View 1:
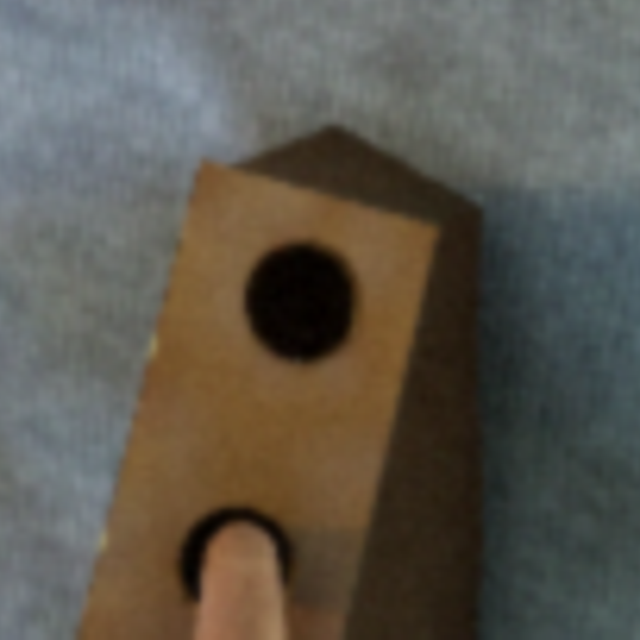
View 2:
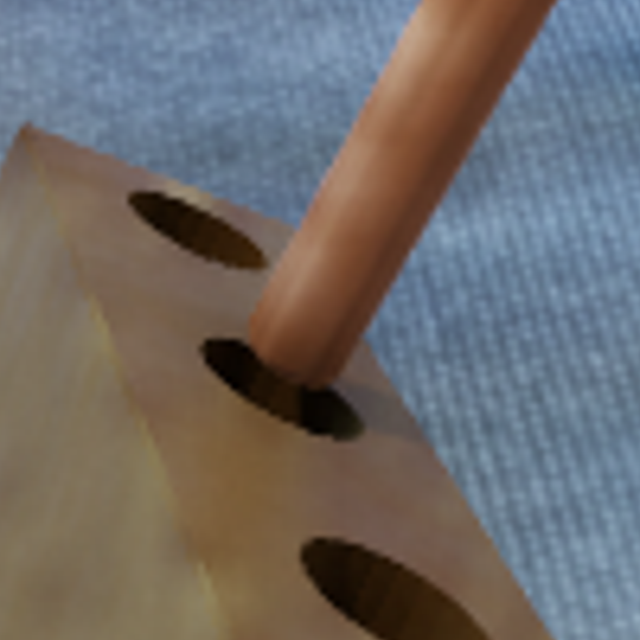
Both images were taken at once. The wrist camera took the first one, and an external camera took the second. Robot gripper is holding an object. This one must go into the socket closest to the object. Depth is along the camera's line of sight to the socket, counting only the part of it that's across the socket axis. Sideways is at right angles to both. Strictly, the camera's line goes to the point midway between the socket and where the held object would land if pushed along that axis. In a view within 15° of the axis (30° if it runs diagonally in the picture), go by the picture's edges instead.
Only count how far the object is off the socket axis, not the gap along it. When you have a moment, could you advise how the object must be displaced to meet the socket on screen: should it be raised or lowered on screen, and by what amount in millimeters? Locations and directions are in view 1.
Lowered, 1.0 mm

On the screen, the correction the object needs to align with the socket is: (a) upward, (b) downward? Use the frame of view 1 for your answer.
(b) downward

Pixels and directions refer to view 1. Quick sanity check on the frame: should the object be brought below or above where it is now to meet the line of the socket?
Below

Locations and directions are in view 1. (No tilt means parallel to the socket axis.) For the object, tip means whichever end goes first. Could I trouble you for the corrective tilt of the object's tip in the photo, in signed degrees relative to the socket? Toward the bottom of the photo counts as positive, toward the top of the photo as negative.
+5°

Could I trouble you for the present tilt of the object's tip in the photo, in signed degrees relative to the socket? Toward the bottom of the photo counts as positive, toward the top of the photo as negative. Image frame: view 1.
-5°

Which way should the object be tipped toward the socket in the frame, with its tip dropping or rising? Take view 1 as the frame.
dropping
